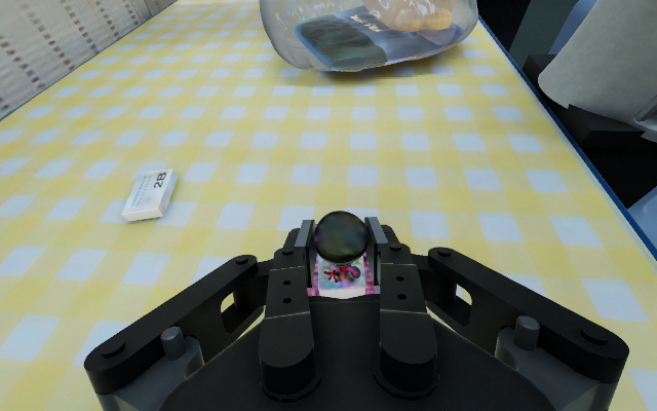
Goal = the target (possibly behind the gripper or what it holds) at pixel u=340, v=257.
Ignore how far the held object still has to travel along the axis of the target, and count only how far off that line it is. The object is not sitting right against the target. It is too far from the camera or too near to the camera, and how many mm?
Too near to the camera, by 2 mm.

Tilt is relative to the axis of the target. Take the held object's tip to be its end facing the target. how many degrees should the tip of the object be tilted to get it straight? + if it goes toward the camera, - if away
+11°
